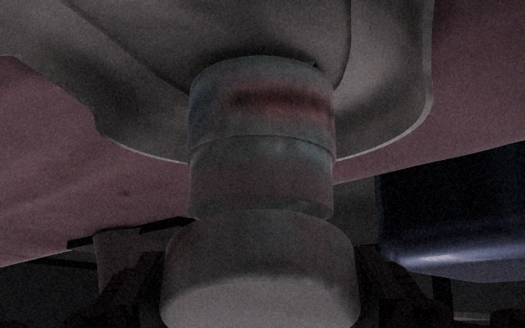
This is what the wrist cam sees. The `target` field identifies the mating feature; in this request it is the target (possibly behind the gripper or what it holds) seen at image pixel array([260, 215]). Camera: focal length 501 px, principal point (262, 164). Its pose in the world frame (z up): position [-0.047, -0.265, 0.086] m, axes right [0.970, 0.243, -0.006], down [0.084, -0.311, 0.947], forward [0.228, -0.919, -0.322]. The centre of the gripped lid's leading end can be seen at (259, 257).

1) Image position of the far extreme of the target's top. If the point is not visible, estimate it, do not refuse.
(260, 229)
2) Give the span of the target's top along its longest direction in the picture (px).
145
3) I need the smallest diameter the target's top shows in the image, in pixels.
33
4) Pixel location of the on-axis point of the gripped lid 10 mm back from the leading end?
(259, 289)
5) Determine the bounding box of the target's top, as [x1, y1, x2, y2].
[188, 196, 333, 229]
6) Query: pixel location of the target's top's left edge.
(187, 214)
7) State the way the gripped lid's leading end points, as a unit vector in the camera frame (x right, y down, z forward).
[-0.01, -0.80, 0.60]
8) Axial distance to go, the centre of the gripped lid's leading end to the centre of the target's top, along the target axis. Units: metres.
0.013 m
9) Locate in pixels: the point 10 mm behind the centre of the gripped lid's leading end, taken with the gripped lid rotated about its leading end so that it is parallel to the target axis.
(259, 291)
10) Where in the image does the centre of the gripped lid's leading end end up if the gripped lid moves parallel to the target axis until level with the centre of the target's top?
(260, 213)
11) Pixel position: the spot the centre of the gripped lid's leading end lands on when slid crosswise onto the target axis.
(260, 258)
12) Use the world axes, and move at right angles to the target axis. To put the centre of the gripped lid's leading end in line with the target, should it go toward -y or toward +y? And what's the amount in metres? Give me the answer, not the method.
0.002 m -y
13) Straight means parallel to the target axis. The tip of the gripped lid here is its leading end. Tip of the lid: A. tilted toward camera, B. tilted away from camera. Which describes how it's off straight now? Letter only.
B
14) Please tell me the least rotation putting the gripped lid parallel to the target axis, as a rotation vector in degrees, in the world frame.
[18, 4, 0]
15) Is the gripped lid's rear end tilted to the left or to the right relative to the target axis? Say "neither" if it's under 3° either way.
neither
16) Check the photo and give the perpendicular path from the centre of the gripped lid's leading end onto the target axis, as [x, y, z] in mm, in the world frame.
[0.7, -2.4, 0.0]
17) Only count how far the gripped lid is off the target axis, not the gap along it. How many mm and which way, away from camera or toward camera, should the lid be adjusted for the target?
3 mm away from the camera.
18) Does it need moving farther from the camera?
Yes.
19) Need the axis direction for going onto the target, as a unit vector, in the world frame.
[0.00, 0.00, -1.00]
